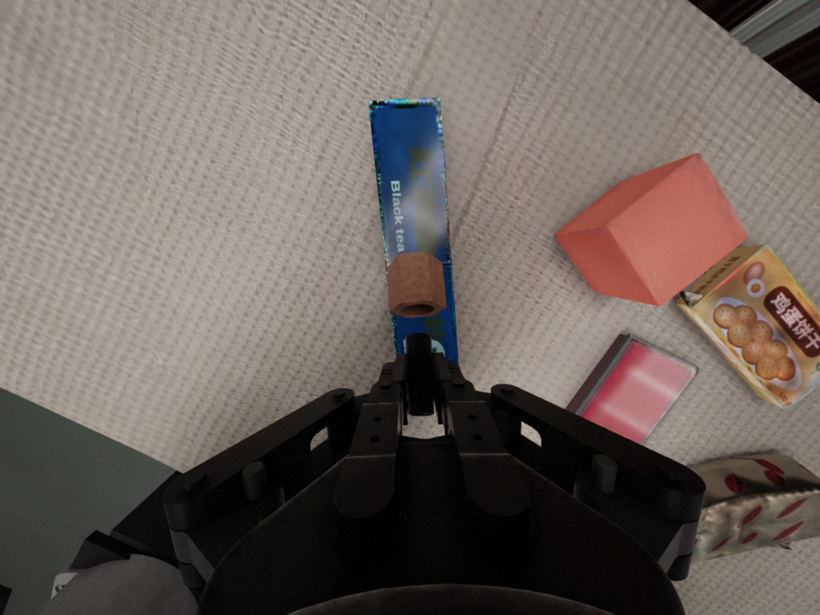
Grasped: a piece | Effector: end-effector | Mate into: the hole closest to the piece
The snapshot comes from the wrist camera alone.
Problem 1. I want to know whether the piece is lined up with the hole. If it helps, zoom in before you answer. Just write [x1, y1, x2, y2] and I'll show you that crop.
[310, 260, 490, 440]
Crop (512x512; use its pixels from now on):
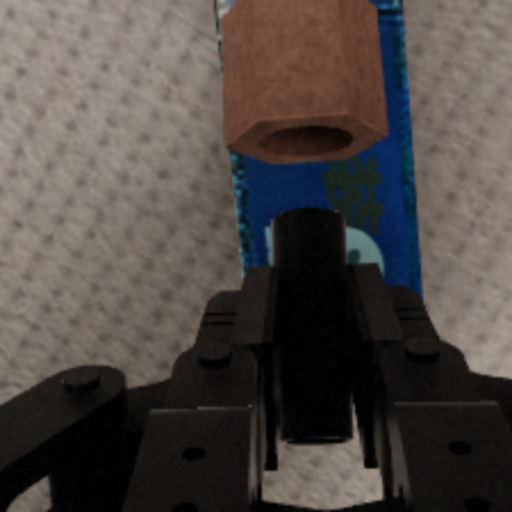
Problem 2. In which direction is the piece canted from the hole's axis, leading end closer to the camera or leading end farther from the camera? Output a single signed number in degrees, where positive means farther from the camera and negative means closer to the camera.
+9
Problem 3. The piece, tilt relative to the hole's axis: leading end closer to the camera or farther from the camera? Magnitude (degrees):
Farther, 9 degrees
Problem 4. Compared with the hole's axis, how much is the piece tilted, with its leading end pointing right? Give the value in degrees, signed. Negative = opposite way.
+1
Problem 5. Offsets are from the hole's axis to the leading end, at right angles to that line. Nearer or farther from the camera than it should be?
farther
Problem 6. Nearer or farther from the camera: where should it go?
nearer
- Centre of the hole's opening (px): (306, 142)
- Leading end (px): (308, 220)
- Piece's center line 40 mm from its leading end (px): (315, 418)
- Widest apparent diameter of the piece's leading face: 74 px
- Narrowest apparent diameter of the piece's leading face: 27 px
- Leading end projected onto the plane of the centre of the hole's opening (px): (304, 157)
